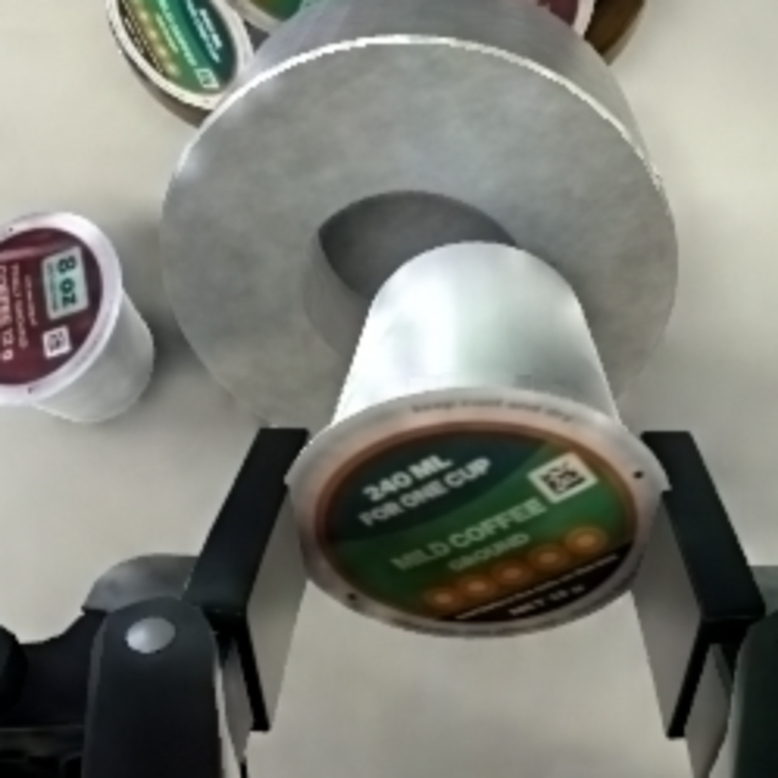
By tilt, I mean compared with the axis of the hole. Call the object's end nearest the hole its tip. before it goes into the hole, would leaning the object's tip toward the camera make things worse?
no
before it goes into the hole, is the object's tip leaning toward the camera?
no
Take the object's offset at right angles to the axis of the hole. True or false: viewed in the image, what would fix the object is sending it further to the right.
False
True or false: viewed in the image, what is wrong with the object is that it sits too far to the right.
True
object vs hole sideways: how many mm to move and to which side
11 mm, left
